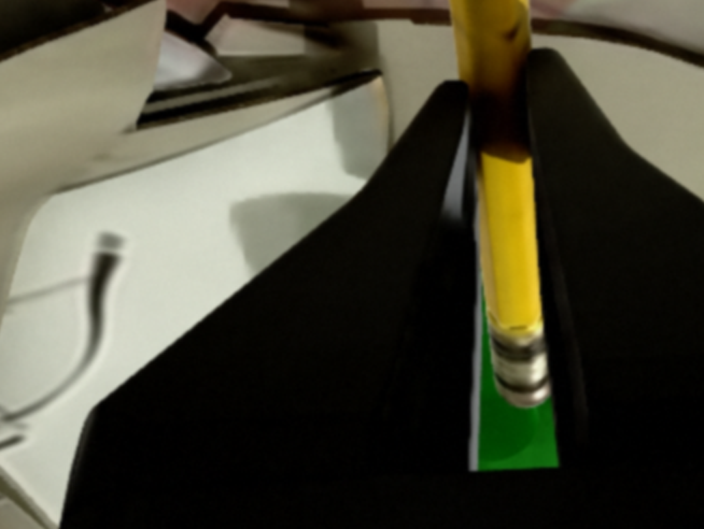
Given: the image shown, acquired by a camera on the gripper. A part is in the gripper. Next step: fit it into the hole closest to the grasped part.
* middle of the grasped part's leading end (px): (525, 384)
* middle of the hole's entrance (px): (492, 419)
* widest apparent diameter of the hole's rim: 93 px
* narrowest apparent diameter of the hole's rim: 82 px
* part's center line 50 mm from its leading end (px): (502, 143)
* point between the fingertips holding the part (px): (501, 112)
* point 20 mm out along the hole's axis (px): (481, 341)
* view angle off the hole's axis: 29 degrees
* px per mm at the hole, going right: 7.4
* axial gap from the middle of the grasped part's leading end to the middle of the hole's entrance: 9.1 mm
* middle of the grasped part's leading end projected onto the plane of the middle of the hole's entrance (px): (528, 418)
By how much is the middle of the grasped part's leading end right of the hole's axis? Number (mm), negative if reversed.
+4.9
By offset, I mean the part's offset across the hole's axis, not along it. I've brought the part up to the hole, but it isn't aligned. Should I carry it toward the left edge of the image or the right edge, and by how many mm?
The left edge, 4.9 mm
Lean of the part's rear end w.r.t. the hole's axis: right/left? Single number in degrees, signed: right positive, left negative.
0
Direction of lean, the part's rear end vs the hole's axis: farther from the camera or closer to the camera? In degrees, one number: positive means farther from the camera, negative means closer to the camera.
+1
